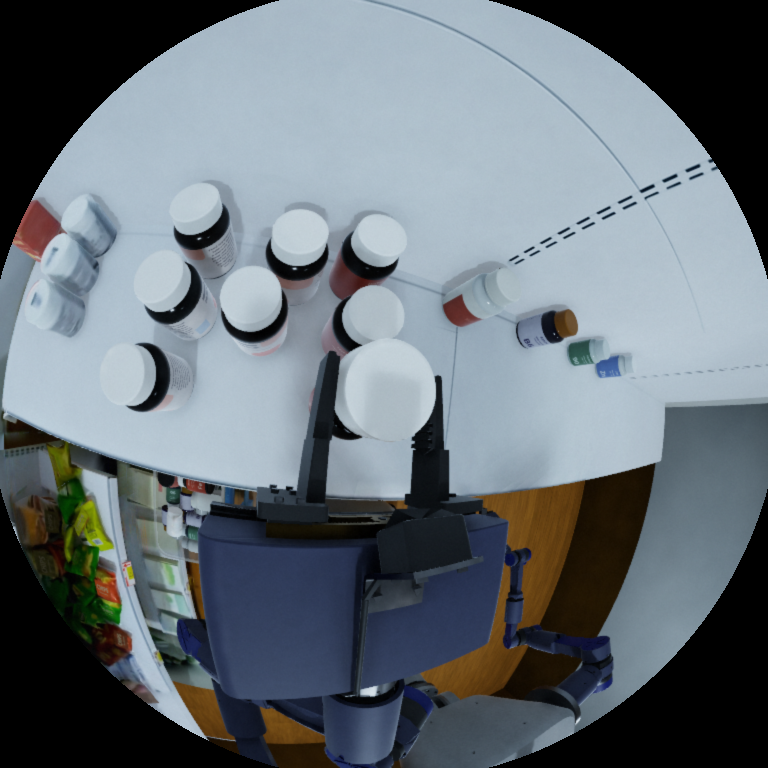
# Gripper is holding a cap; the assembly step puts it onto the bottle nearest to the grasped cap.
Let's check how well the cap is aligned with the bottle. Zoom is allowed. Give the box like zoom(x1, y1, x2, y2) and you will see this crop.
zoom(250, 310, 460, 520)
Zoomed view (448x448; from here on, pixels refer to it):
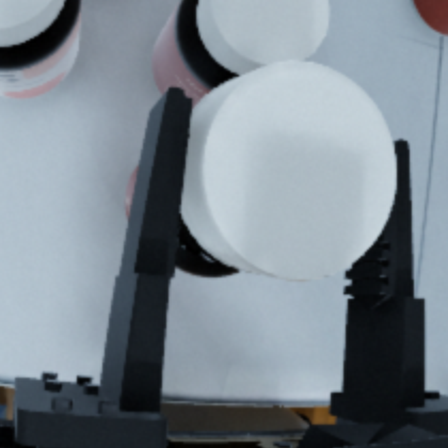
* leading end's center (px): (270, 173)
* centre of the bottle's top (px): (235, 205)
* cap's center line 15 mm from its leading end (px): (299, 170)
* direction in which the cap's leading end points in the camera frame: [-0.44, 0.06, 0.90]
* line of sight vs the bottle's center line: 16°
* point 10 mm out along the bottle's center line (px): (243, 205)
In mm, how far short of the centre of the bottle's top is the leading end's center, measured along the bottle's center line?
Hard to tell from this far: probably 50 to 71 mm. A closer look would settle it.
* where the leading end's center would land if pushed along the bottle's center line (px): (209, 180)
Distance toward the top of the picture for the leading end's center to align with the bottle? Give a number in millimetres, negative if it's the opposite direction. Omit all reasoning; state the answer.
-9
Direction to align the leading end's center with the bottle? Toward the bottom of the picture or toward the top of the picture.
down
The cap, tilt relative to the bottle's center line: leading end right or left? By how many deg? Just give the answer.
left, 5°
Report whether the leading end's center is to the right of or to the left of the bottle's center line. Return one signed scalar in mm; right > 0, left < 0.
-9
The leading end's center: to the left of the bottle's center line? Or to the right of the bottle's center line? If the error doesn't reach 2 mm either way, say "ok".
left
